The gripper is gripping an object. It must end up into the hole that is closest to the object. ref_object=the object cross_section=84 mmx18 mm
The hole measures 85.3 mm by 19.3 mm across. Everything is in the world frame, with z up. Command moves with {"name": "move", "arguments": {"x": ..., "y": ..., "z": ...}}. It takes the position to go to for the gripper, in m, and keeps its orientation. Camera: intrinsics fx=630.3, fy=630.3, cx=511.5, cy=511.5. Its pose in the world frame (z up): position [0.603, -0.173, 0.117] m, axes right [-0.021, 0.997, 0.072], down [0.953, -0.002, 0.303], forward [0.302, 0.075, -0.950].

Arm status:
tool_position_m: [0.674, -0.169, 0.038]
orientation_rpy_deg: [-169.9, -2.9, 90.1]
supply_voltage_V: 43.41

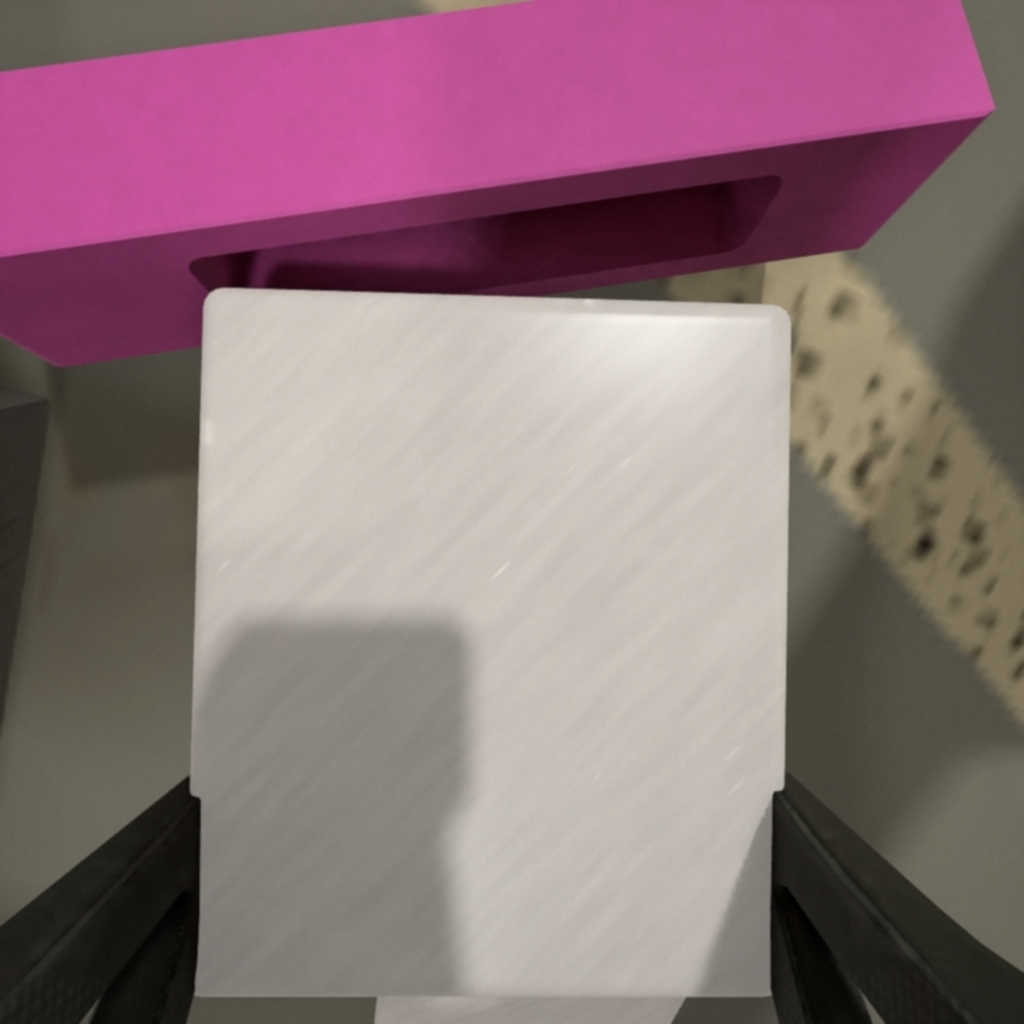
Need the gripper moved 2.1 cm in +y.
{"name": "move", "arguments": {"x": 0.674, "y": -0.148, "z": 0.038}}

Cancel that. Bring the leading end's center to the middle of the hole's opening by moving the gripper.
{"name": "move", "arguments": {"x": 0.666, "y": -0.170, "z": 0.036}}
